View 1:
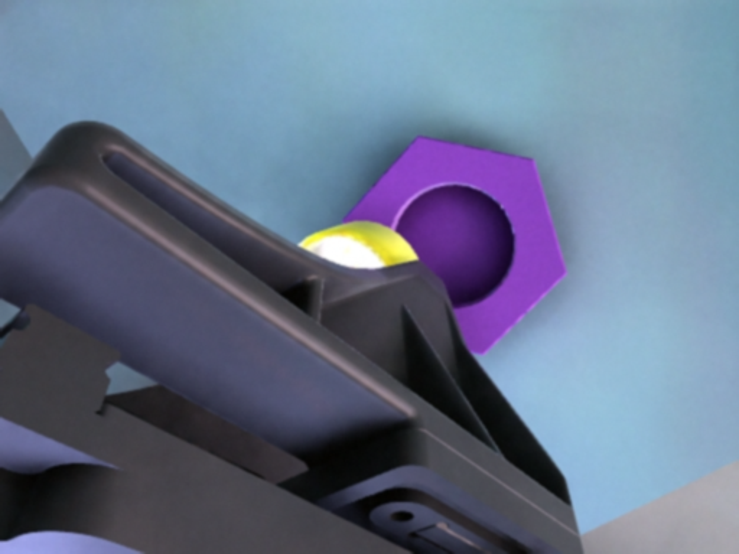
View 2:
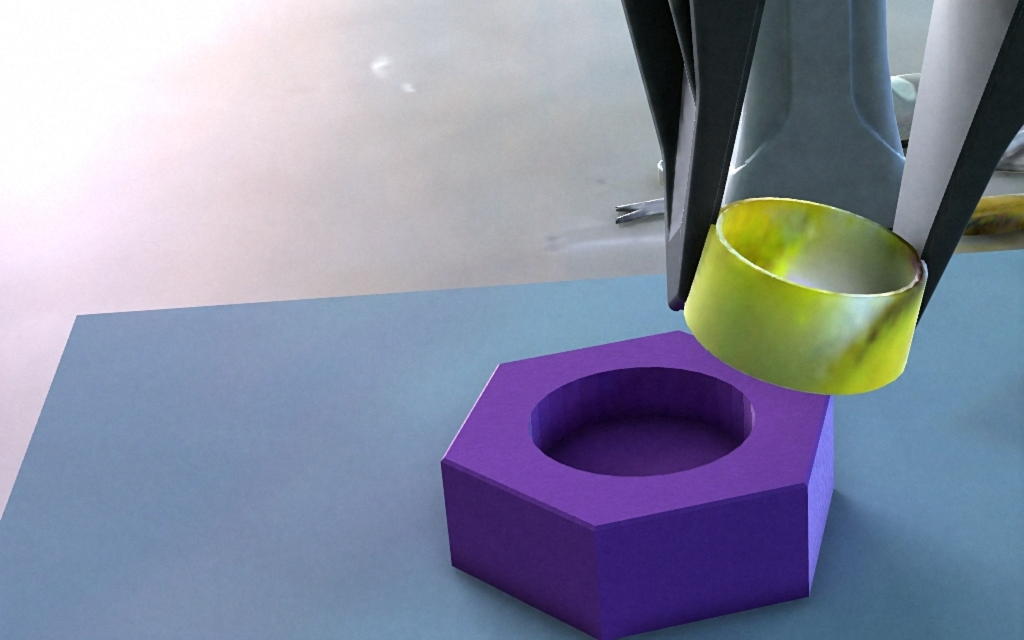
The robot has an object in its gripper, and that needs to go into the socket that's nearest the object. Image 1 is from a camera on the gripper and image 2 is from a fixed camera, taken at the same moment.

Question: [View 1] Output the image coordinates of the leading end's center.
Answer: [365, 284]

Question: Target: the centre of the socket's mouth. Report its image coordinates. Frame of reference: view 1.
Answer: [450, 246]

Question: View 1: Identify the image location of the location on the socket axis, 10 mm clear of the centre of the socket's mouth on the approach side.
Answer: [448, 247]

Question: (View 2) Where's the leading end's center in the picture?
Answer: [793, 338]

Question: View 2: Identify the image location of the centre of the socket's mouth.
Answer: [641, 418]

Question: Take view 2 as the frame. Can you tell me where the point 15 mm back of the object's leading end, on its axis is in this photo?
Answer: [815, 260]

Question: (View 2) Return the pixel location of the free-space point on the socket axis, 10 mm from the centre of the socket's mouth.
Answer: [638, 368]

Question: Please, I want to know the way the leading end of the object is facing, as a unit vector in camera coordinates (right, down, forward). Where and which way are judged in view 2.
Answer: [-0.17, 0.87, 0.47]

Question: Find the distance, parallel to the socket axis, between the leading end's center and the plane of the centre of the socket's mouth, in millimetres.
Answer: 15.5 mm

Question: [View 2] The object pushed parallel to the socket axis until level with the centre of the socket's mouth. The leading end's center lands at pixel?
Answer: [794, 417]

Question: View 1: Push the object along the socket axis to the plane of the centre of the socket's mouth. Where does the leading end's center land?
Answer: [375, 280]

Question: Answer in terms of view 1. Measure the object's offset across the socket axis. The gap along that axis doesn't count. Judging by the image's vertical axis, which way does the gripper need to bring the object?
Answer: Up

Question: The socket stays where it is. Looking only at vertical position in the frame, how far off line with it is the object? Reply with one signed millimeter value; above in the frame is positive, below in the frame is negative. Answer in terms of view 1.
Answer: -11.3 mm

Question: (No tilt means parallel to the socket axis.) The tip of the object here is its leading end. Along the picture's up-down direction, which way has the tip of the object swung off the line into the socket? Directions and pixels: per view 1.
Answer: Upward

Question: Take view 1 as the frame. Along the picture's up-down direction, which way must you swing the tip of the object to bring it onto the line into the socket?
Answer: Downward

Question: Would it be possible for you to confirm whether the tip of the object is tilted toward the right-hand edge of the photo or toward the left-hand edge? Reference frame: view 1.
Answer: It is tilted toward the right-hand edge.

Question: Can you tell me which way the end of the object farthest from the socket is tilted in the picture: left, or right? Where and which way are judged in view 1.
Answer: Left
